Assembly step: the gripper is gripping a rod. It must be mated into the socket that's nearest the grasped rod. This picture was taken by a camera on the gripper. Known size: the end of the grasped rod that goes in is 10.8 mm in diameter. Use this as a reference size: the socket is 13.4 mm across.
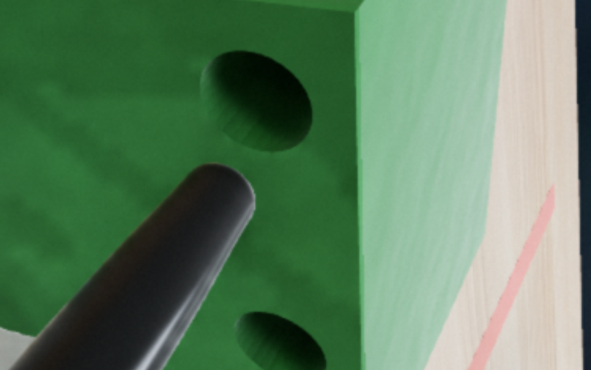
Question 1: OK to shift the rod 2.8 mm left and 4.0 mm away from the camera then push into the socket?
Yes. It's already straight, so go ahead.
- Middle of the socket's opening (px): (254, 103)
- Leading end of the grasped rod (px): (229, 182)
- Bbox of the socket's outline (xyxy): [200, 51, 312, 151]
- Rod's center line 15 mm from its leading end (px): (151, 286)
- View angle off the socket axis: 44°
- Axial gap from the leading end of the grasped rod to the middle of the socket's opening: 15.0 mm
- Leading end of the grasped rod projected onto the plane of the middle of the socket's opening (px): (292, 96)
